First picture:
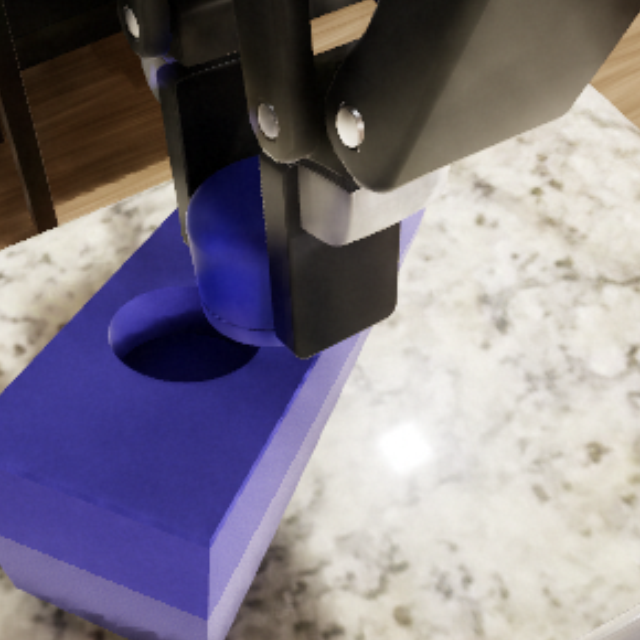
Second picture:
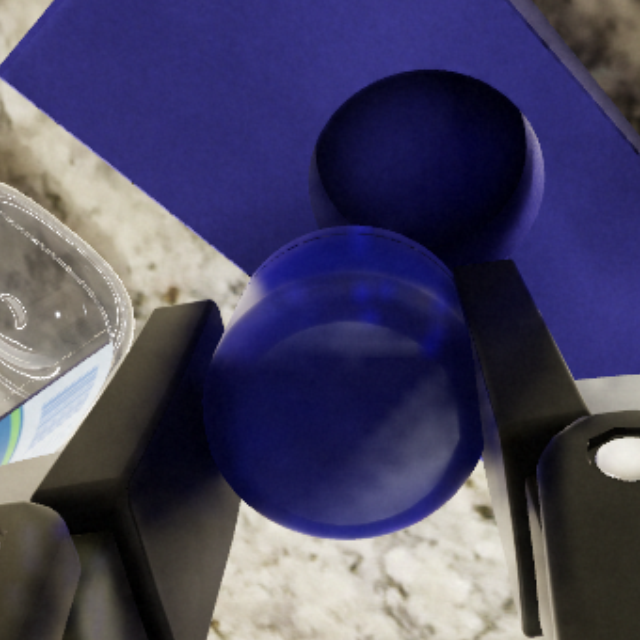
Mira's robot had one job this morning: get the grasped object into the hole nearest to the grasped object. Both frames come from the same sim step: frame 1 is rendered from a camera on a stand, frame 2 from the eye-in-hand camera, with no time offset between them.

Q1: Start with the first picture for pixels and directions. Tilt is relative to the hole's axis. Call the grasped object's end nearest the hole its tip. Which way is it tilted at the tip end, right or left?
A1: right

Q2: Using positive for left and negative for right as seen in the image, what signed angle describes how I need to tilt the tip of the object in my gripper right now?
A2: 10°

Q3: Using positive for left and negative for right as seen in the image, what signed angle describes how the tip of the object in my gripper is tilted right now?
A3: -10°

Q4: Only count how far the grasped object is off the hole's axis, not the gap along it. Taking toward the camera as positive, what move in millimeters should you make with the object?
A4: -3 mm

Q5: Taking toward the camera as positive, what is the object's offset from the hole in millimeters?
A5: 3 mm

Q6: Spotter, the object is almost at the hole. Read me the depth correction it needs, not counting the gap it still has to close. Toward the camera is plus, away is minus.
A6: -3 mm

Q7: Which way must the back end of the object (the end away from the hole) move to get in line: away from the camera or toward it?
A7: Away from the camera

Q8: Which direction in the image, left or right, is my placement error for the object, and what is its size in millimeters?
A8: Right, 19 mm

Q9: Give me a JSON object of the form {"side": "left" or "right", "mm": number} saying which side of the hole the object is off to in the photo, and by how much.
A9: {"side": "right", "mm": 19}
